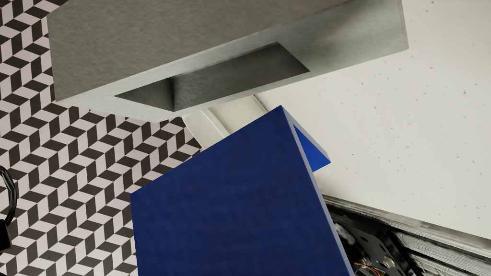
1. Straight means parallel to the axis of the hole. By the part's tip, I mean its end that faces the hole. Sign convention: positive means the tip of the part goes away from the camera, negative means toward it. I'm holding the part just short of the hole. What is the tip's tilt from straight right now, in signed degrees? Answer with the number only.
26

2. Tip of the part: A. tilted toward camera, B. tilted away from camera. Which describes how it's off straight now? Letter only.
B

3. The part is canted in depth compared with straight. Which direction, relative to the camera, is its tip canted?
Away from the camera

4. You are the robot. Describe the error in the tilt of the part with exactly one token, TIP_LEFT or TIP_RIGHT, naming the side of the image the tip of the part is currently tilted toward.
TIP_LEFT

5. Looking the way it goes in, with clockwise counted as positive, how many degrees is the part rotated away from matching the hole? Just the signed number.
-2
